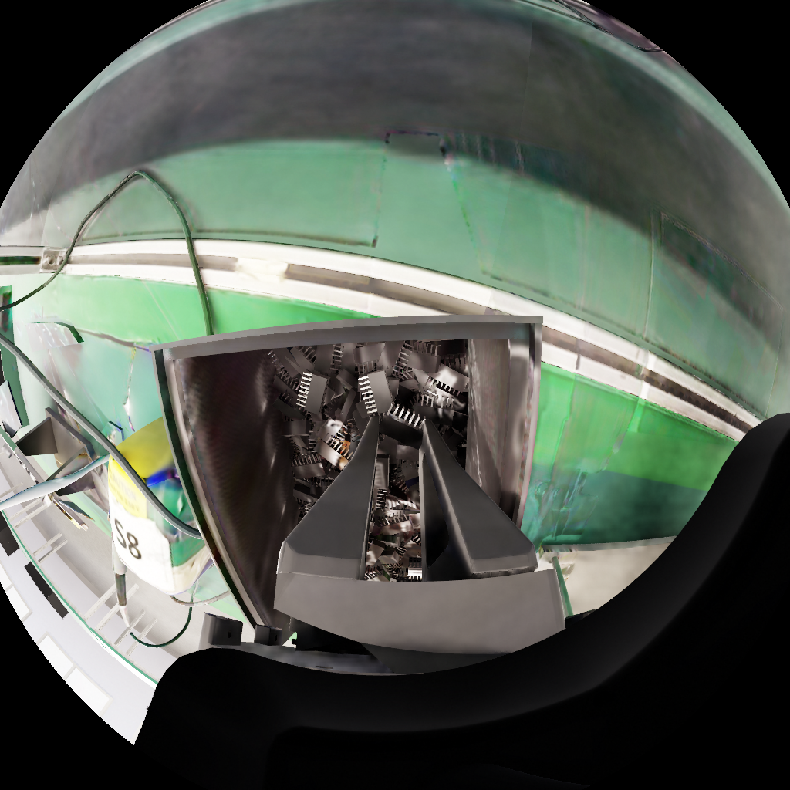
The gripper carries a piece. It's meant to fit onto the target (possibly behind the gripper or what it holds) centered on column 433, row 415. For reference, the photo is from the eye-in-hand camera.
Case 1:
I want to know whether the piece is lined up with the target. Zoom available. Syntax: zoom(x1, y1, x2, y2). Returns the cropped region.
zoom(340, 350, 480, 490)
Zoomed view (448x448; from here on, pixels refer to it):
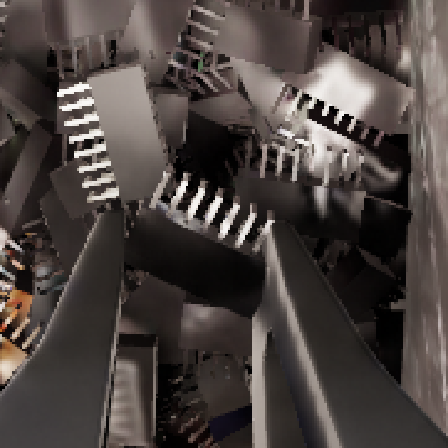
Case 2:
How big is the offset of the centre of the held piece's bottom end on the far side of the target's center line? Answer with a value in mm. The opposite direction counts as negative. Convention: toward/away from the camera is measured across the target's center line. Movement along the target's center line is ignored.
-2
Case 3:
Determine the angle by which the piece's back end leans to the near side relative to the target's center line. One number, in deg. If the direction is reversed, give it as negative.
-1.3
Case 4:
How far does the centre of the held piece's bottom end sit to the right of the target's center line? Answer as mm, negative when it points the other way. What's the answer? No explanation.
-13
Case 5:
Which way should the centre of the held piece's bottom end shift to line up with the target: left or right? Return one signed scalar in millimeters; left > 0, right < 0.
-13
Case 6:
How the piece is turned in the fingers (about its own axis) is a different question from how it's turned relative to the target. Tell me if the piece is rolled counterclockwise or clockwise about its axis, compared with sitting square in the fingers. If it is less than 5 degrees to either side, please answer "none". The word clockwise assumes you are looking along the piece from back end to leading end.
Clockwise
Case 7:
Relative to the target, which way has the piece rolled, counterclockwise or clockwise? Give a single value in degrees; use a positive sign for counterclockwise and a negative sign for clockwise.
-18.9
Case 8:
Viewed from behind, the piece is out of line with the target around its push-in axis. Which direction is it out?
Clockwise
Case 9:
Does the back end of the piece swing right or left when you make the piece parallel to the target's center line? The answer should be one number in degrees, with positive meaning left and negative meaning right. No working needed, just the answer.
0.4
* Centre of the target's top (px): (298, 209)
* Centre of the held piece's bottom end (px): (208, 234)
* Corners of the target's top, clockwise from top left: (236, 175), (366, 191), (358, 242), (230, 227)
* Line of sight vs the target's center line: 18.3 degrees
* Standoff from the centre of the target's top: 19 mm
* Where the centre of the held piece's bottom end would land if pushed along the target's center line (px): (216, 193)
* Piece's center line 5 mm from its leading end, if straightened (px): (205, 247)
